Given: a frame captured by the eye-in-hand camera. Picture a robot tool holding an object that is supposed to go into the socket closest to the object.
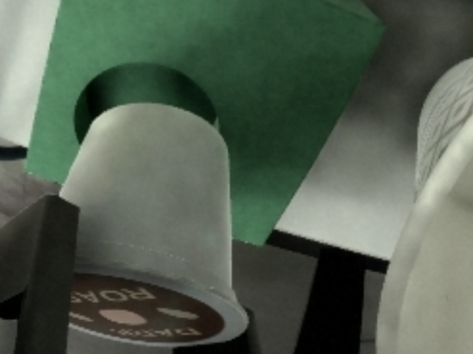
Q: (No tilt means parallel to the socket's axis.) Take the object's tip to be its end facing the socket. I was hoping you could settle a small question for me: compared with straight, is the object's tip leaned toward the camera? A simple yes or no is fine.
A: Yes

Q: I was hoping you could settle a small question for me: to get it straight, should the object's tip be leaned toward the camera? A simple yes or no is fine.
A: No

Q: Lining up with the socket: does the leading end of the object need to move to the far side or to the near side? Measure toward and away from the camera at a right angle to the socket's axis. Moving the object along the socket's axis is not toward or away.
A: far side

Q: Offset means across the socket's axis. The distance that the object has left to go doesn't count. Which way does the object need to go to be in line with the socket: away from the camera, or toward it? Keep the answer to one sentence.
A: It needs to go away from the camera.

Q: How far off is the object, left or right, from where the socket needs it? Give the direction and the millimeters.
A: 5 mm right

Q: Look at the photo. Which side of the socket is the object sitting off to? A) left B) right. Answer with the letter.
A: B
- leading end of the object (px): [157, 151]
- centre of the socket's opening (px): [144, 129]
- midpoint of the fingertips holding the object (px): [134, 270]
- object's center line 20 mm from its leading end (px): [144, 217]
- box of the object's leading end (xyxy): [87, 101, 228, 190]
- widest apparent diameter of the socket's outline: 146 px
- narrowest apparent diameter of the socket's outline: 123 px
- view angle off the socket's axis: 32°
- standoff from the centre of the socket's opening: 1.6 cm
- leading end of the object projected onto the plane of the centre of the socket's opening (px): [162, 121]
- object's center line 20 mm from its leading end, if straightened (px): [147, 200]
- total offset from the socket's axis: 0.6 cm
